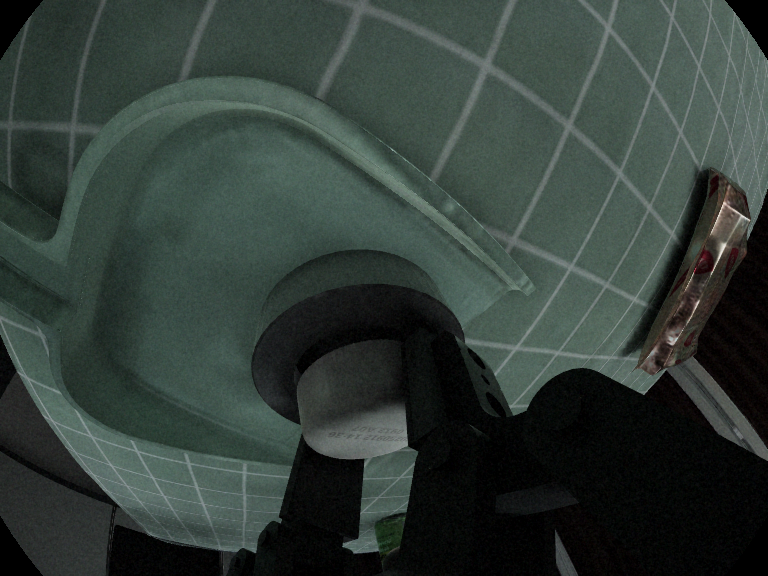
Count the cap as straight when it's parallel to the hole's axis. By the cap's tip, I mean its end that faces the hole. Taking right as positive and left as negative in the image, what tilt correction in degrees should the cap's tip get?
3.2°
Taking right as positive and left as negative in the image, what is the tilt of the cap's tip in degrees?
-3.2°
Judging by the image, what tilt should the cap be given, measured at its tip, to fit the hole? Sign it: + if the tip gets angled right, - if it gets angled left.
3.2°
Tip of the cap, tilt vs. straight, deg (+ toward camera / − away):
3.7°
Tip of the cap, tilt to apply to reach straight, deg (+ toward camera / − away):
-3.7°
